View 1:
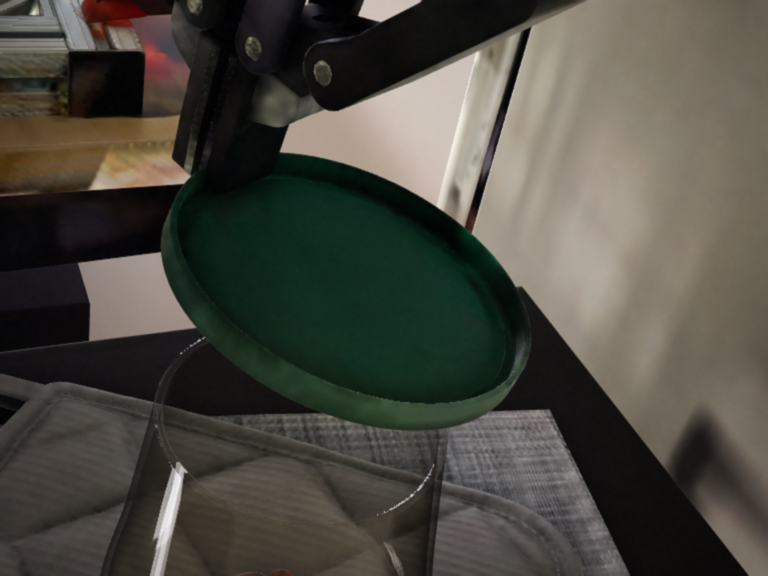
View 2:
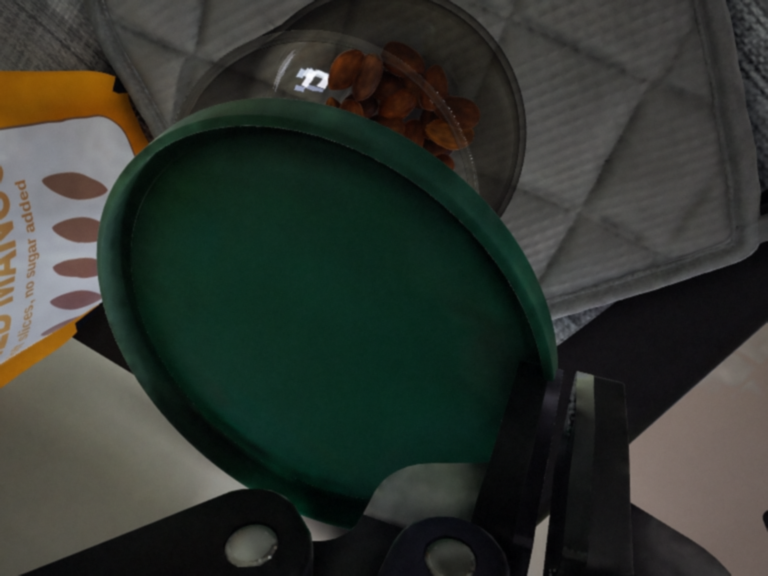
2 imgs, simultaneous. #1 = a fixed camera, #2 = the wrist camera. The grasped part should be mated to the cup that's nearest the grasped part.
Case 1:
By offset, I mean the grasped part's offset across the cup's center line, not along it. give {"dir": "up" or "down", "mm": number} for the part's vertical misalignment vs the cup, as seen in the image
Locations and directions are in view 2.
{"dir": "down", "mm": 19}
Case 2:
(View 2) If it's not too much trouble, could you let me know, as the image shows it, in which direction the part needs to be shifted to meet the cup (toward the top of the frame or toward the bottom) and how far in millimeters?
Toward the top of the frame, 19 mm
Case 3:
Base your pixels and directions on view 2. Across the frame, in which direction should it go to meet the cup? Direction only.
left
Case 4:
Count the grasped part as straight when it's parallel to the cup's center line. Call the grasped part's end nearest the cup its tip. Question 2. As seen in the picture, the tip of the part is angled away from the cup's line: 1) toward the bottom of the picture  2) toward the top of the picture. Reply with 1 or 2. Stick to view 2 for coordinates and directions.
2
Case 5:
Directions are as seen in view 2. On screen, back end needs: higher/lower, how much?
Higher, 8°
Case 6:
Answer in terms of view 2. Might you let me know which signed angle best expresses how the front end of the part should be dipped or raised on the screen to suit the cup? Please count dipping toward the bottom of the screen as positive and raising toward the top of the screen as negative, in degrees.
+8°
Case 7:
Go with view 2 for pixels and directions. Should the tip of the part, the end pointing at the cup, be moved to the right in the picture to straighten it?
No
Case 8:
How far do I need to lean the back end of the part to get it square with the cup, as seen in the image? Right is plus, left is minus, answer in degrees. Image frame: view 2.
10°
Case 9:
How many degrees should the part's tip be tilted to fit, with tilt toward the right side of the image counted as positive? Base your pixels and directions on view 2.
-10°
